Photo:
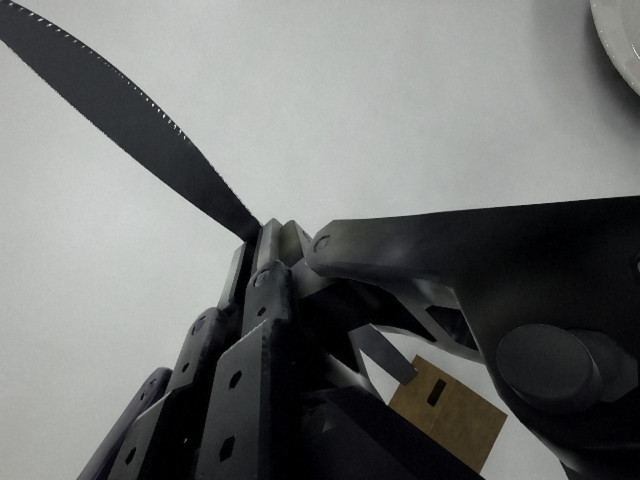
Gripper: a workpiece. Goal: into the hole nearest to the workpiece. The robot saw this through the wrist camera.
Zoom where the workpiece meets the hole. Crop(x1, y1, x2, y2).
crop(330, 320, 470, 460)
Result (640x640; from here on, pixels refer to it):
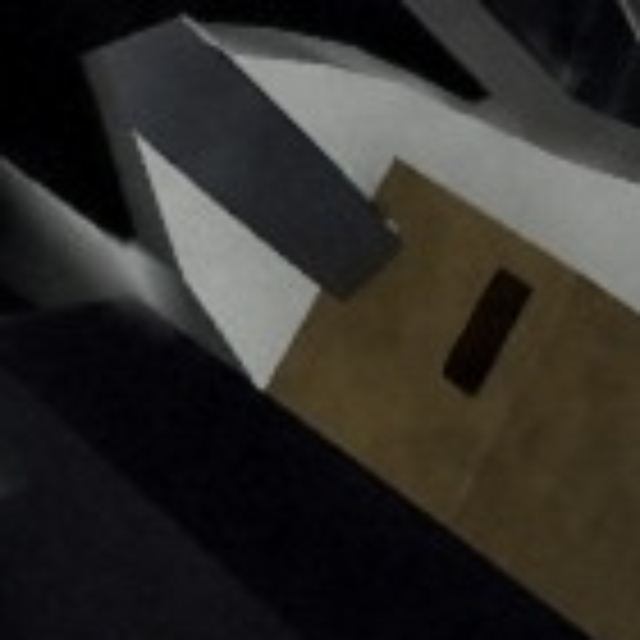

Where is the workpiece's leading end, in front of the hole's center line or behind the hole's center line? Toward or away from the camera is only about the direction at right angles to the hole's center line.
Behind

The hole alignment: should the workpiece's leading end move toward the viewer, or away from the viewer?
Toward

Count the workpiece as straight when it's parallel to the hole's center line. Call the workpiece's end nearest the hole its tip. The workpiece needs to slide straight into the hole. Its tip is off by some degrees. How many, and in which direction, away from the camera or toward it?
1.9 degrees, toward the camera.

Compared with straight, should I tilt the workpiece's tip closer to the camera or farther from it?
Farther from the camera.

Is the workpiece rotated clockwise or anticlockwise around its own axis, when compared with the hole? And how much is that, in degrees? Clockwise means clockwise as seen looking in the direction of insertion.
14.5° clockwise

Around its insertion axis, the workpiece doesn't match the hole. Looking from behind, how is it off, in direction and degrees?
Clockwise by 14.5°

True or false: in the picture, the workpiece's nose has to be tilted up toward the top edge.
True

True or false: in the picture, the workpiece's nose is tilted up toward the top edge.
False
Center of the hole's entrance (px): (486, 331)
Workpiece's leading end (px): (368, 265)
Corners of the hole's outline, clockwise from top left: (498, 264), (534, 288), (474, 401), (439, 373)
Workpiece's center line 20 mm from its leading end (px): (266, 171)
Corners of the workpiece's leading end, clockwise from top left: (328, 286), (394, 225), (409, 244), (342, 307)
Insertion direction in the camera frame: [0.71, 0.56, 0.42]
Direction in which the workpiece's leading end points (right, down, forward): [0.66, 0.67, 0.35]
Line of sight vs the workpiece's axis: 40.7°
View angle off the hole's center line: 33.9°
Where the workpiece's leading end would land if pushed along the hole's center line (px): (429, 303)
